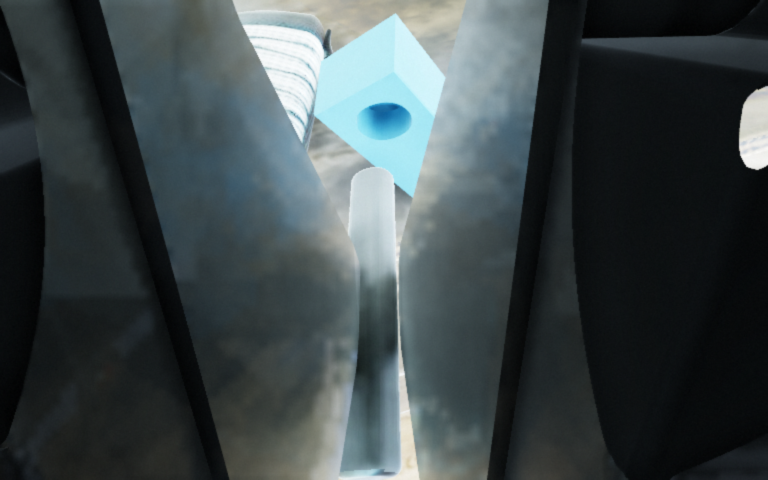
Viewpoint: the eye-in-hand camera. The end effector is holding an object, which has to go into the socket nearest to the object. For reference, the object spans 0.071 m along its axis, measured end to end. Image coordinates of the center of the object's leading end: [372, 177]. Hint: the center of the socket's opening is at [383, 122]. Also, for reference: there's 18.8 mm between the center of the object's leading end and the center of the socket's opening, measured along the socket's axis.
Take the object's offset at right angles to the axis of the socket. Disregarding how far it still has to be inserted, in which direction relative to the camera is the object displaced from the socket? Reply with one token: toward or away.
away
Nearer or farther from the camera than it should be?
farther
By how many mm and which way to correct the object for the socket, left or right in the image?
2.3 mm right
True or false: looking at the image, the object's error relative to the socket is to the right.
False
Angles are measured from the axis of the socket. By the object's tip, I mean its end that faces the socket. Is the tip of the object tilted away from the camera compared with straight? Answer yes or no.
yes
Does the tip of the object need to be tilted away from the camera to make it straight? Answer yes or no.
no
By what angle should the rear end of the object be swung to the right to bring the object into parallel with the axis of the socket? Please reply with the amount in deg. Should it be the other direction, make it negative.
-2
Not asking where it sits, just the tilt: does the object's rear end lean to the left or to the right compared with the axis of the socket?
right
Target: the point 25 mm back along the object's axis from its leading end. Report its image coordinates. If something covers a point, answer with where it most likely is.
[371, 258]
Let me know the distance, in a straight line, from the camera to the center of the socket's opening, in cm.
13.3 cm
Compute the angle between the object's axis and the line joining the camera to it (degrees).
49
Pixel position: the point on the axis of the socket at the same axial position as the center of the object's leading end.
[381, 176]
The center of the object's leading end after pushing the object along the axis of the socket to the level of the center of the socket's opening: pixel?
[375, 123]
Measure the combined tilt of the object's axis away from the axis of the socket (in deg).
5
